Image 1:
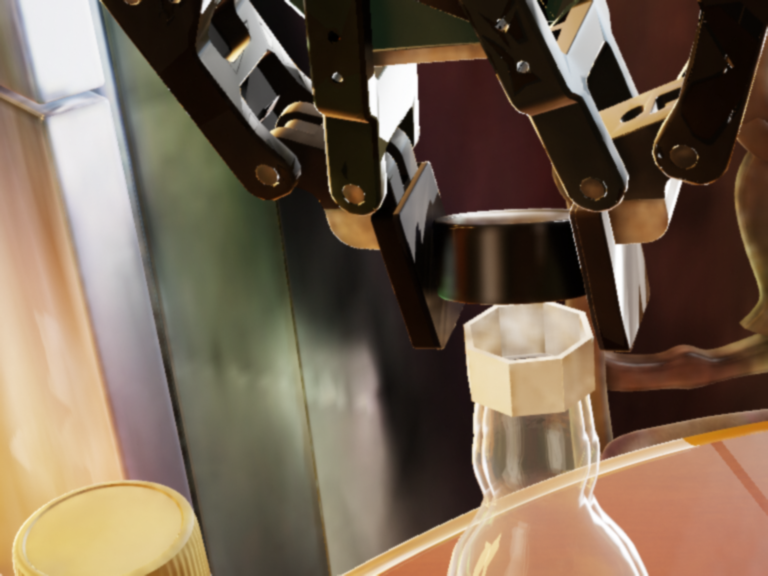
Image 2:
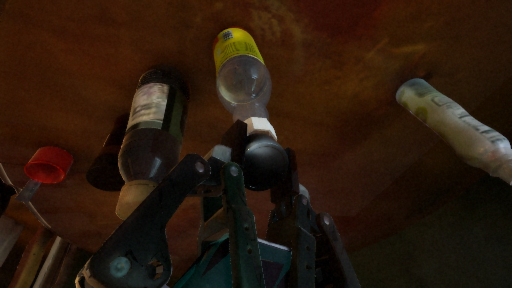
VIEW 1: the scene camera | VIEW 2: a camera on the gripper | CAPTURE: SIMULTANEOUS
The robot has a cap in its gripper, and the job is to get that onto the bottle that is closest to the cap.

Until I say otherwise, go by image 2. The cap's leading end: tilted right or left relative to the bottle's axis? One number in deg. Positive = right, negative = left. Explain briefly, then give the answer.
Leading end at (256, 156)
10 mm back along its center line: (260, 162)
If it were straight, that would be at (258, 166)
The difference has a component of 2.5 px right
At about 1.51 px/mm, that's 2.5 / 1.51 = 1.7 mm
Its rear end leans asin(1.7 / 10) = 10° that way, so its leading end points left
=> -10
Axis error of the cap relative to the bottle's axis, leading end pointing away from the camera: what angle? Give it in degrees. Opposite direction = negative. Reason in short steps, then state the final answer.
Leading end at (256, 156)
10 mm back along its center line: (260, 162)
If it were straight, that would be at (258, 166)
The difference has a component of 2.7 px toward the camera
At about 1.0 px/mm, that's 2.7 / 1.0 = 2.7 mm
Its rear end leans asin(2.7 / 10) = 16° that way, so its leading end points away from the camera
=> 16
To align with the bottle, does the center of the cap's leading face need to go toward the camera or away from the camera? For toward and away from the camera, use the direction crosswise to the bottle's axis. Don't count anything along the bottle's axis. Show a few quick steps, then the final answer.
Image 2: leading end at (256, 156), bottle at (257, 143)
Image 1: leading end at (515, 293), bottle at (527, 330)
Let g be the gap along the axis, d the offset away from image 2's camera, and s the offset to the right in image 2
s ≈ -2.9 mm
In image 2 it looks 8.0 mm out along the axis: 0.69 g + 0.72 d + 0.01 s = 8.0
In image 1 it looks 8.2 mm out along the axis: 0.87 g - 0.42 d + 0.24 s = 8.2
Solving: g = 10.7 mm, d = 0.9 mm
=> Toward
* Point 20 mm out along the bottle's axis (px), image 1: (522, 250)
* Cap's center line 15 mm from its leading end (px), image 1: (512, 225)
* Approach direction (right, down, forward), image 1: [0.10, 0.89, 0.45]
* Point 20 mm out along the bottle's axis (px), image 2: (262, 164)
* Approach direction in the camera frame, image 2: [-0.17, -0.67, 0.72]
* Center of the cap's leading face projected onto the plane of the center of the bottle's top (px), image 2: (253, 145)
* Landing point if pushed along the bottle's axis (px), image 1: (518, 335)
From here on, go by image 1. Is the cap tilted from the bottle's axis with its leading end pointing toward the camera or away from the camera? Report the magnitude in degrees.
Toward, 19°
